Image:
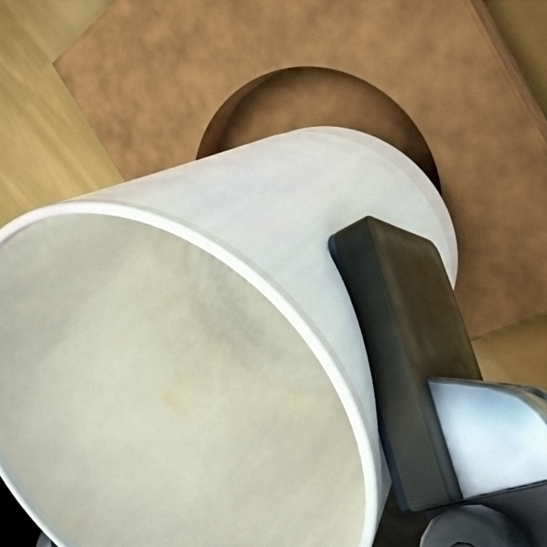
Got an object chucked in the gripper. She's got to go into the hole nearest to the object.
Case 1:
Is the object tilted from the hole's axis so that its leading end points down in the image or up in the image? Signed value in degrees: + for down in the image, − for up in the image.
-1
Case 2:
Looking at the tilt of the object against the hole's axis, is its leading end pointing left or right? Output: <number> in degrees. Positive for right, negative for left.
+1
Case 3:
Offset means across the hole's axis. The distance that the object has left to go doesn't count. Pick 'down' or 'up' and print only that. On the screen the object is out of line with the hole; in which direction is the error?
down
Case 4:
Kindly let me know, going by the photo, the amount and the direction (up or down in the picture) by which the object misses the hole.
Down, 10.4 mm
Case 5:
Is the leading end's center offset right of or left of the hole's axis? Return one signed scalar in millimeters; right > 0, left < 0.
+8.0
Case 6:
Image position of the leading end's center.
(331, 250)
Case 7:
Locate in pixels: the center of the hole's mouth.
(307, 204)
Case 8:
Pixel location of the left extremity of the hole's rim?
(193, 190)
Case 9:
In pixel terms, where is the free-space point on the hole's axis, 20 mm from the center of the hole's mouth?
(277, 226)
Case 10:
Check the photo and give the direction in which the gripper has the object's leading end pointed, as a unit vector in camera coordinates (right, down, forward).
[0.42, -0.36, 0.83]
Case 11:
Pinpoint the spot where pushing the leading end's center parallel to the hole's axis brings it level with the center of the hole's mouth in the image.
(335, 246)
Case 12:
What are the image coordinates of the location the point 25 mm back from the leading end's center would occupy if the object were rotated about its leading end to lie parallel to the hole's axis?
(295, 286)
